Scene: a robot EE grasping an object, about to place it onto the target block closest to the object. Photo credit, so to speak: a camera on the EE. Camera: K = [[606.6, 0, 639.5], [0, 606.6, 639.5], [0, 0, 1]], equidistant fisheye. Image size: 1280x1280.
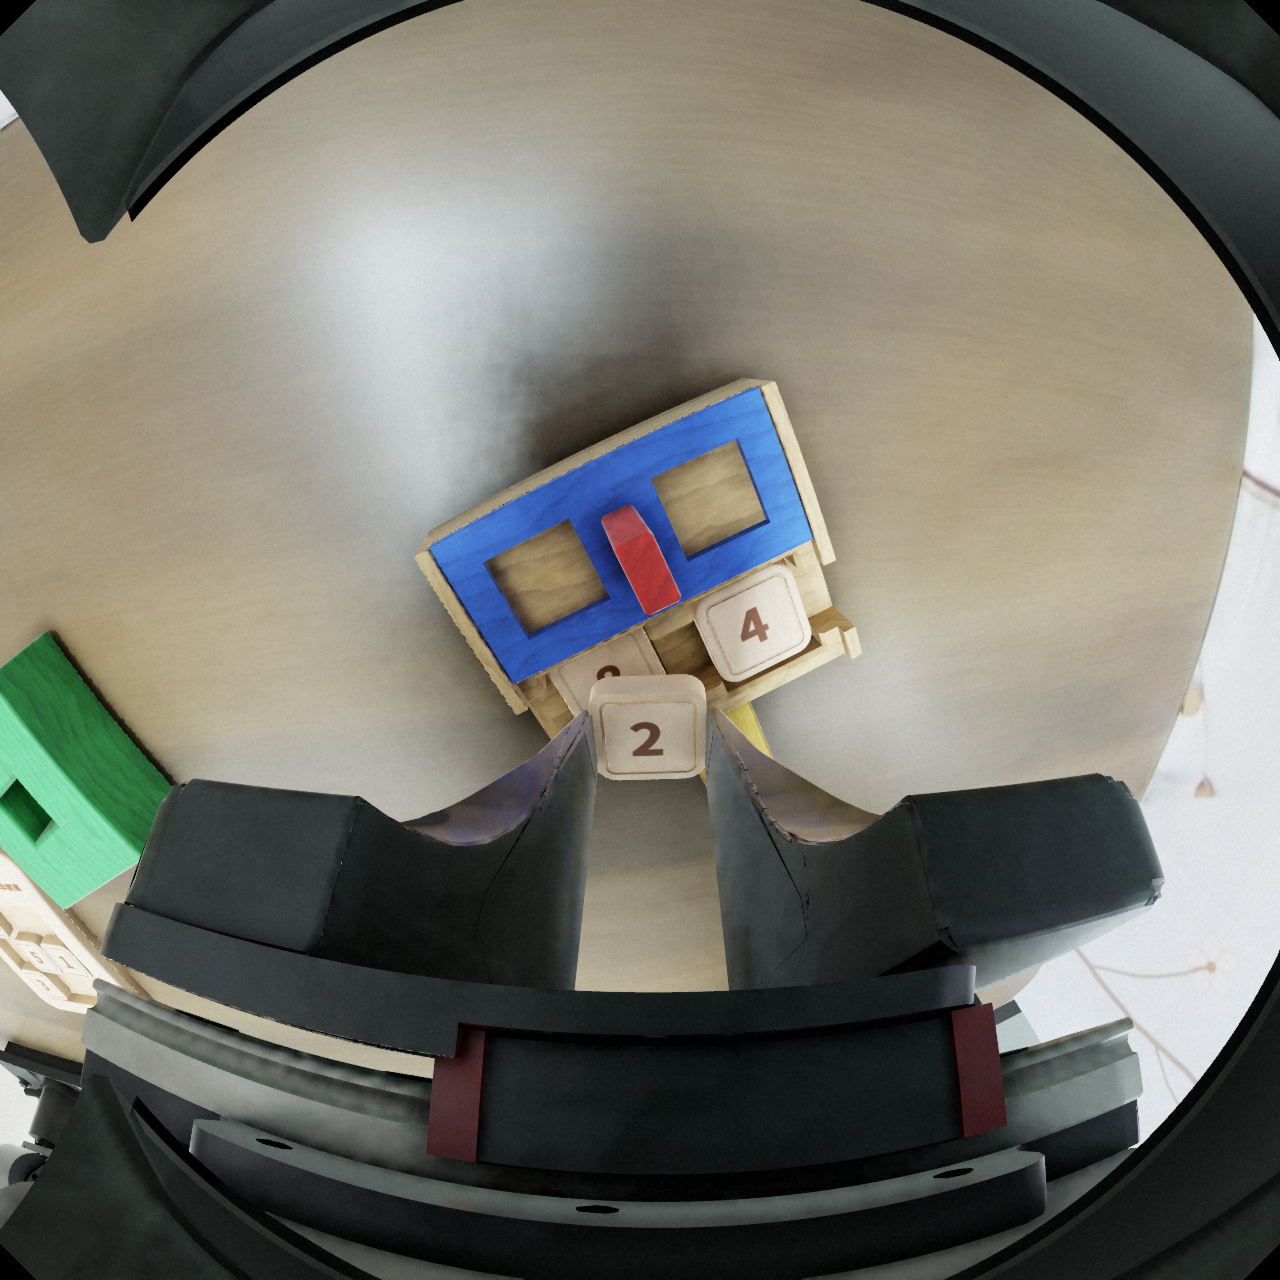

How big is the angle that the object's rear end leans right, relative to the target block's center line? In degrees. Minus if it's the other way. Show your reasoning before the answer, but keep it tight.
Leading end at [649, 720]
10 mm back along its center line: [649, 745]
If it were straight, that would be at [656, 742]
The difference has a component of 8.4 px left
At about 4.18 px/mm, that's 8.4 / 4.18 = 2.0 mm
Its rear end leans asin(2.0 / 10) = 12° that way, so its leading end points right
So: -12

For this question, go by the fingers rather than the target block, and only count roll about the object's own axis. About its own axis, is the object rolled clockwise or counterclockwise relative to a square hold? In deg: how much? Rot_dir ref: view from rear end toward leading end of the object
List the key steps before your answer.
Across its leading end, its midline runs from [594, 721] to [704, 718]
Square in the fingers, that would run from [594, 720] to [704, 719]
So it's rolled about 1° counterclockwise
So: Counterclockwise, 1 degree

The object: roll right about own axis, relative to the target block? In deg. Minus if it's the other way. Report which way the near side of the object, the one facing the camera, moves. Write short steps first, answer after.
Across its leading end, its midline runs from [594, 721] to [704, 718]
Matched to the target block, that would run from [599, 736] to [701, 702]
So it's rolled about 21° right
So: 21

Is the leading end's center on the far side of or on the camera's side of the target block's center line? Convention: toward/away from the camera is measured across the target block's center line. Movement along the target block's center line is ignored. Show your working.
Leading end at [649, 720], target block at [611, 681]
Gap along the axis ≈ 16.1 mm
Pushed straight on, it lands at [638, 688]
Its miss has a component of 14.2 px away from the camera
Scale that way ≈ 3.13 px/mm
Offset = 14.2 / 3.13 = 4.5 mm
So: Far side

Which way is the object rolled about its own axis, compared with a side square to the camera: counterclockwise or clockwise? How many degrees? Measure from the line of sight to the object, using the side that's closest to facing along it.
Counterclockwise, 3 degrees
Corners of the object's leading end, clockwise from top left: [588, 676], [705, 672], [704, 759], [599, 762]
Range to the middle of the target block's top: 16.5 cm
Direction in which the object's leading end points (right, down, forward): [0.02, -0.51, 0.86]
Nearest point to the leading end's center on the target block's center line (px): [619, 713]
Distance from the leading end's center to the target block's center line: 8.1 mm
